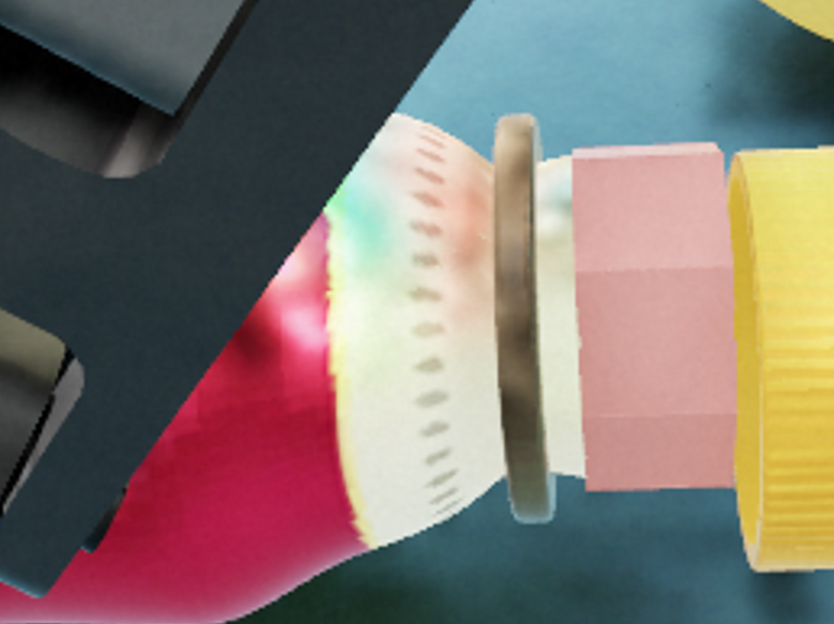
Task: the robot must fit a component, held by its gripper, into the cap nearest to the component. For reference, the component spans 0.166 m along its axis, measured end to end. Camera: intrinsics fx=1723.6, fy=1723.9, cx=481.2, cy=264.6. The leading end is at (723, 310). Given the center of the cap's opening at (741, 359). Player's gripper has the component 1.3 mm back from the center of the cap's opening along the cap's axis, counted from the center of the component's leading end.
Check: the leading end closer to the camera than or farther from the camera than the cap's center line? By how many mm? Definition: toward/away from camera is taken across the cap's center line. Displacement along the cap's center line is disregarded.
Unclear from this view: somewhere between 1.0 mm closer and 13.0 mm farther. I'd look again from closer, or from another side.

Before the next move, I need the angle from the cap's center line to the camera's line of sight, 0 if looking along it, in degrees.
85°

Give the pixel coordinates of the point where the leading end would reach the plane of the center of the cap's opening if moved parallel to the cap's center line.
(738, 309)
